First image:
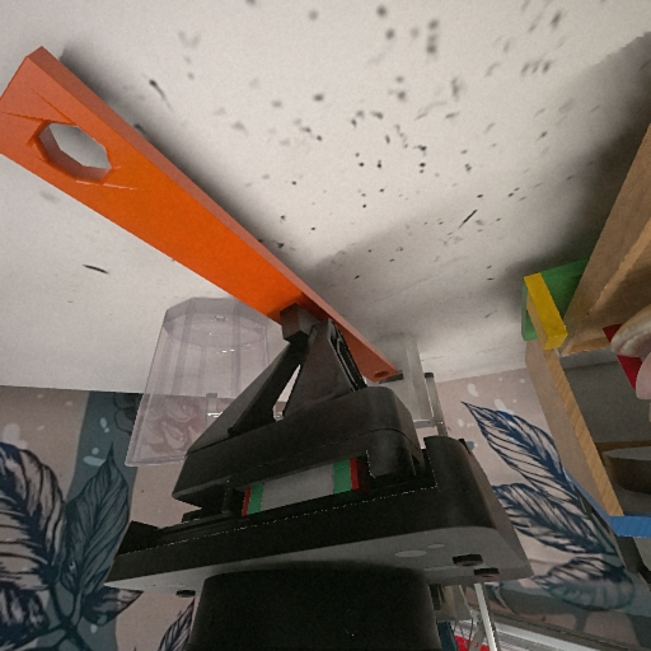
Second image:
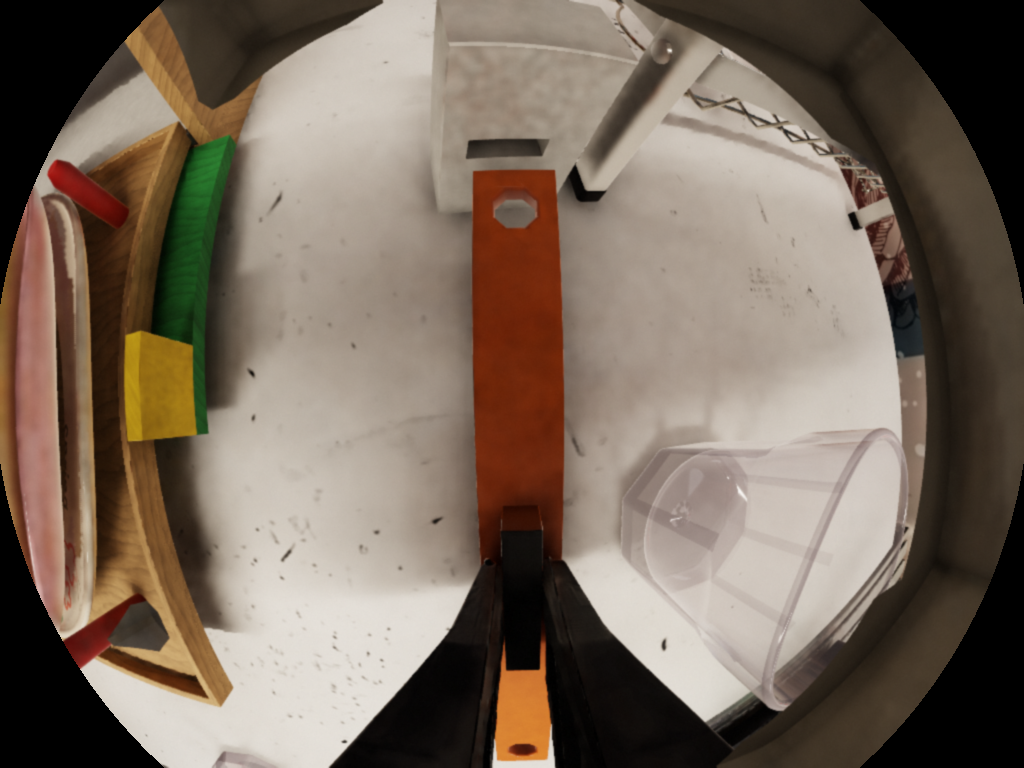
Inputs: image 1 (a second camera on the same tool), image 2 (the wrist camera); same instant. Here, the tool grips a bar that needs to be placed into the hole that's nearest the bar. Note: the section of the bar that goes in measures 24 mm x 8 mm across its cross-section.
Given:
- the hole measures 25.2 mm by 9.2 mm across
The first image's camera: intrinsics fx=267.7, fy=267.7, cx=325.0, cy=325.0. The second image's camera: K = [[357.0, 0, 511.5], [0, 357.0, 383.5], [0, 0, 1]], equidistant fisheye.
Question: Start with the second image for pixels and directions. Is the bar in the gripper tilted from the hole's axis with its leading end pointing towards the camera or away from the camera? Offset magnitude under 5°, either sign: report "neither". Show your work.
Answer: If it were straight, the bar would be seen about 56° from end-on
It's seen about 59° from end-on
Its back end leans 59 - 56 = 3° away from the camera, so its leading end points towards the camera
Answer: neither
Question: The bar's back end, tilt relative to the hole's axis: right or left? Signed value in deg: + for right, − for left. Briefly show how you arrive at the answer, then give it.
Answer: Leading end at (514, 175)
50 mm back along its center line: (517, 338)
If it were straight, that would be at (551, 333)
The difference has a component of 34.2 px left
At about 3.72 px/mm, that's 34.2 / 3.72 = 9.2 mm
Its back end leans asin(9.2 / 50) = 11° that way, so its leading end points right
Answer: -11
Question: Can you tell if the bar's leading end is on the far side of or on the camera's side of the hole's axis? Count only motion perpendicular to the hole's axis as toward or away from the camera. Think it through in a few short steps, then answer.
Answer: The second image: leading end at (514, 175), hole at (507, 148)
The first image: leading end at (384, 374), hole at (390, 377)
Let g be the gap along the axis, d the offset away from the second image's camera, and s the offset to the right in the second image
s ≈ -0.2 mm
In the second image it looks 9.0 mm out along the axis: 0.78 g + 0.62 d = 9.0
In the first image it looks -1.4 mm across the axis (down is positive): -0.74 d + 0.68 s = -1.4
Solving: g = 10.2 mm, d = 1.7 mm
Answer: far side
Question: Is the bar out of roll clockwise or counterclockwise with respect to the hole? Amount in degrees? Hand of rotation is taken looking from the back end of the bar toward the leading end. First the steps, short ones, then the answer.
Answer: Across its leading end, its midline runs from (474, 177) to (553, 175)
Matched to the hole, that would run from (474, 172) to (552, 179)
So it's rolled about 12° counterclockwise
Answer: counterclockwise, 12°
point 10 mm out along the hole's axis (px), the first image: (385, 375)
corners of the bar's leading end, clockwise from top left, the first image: (371, 374), (395, 365), (398, 373), (374, 382)
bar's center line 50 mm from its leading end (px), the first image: (363, 358)
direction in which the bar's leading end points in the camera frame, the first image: [0.50, 0.39, 0.77]
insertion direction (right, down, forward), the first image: [0.63, 0.25, 0.74]
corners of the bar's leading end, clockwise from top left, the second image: (472, 170), (555, 169), (552, 182), (475, 183)
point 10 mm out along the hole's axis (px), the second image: (514, 172)
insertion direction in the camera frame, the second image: [-0.19, -0.98, 0.03]
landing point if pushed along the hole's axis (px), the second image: (507, 151)
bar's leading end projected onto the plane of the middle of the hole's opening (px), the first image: (389, 375)
